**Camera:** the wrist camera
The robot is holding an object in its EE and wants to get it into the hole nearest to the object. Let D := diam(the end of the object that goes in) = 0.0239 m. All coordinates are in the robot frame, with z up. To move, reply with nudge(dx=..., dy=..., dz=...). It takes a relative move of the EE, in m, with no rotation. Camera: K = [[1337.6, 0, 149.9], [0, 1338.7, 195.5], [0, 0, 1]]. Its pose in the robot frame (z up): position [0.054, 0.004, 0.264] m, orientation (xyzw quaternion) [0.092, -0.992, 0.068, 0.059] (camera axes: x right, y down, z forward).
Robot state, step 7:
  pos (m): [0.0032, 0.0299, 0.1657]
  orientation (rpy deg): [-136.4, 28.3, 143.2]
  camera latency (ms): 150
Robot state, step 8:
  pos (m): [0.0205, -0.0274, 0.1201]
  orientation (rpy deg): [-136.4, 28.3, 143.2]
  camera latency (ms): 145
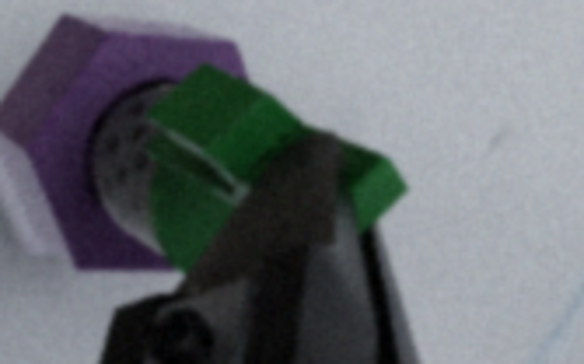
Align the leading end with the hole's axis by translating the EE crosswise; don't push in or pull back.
nudge(dx=-0.0018, dy=0.0006, dz=-0.0009)
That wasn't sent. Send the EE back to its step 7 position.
nudge(dx=-0.0173, dy=0.0573, dz=0.0456)
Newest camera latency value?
145 ms
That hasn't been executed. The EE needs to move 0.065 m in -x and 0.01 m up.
nudge(dx=-0.0650, dy=0.0000, dz=0.0100)
